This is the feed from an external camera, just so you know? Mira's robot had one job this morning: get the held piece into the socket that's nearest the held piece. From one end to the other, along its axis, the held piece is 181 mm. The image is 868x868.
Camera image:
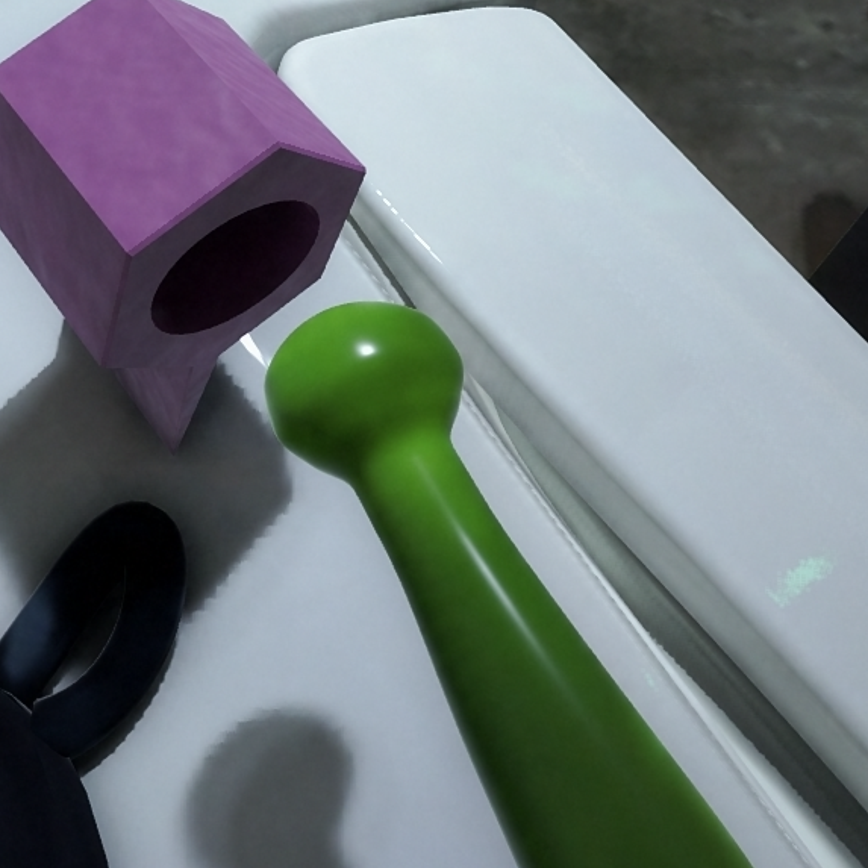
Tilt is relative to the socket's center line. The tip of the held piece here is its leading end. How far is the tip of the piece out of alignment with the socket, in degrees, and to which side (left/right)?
14 degrees, right

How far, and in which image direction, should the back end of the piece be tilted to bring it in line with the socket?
14° to the right

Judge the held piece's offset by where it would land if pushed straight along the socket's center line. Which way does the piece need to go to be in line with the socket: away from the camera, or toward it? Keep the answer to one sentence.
It needs to go away from the camera.

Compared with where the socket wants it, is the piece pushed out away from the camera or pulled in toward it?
Pulled in

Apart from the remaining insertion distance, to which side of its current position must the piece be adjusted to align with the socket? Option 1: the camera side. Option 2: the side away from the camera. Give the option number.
2
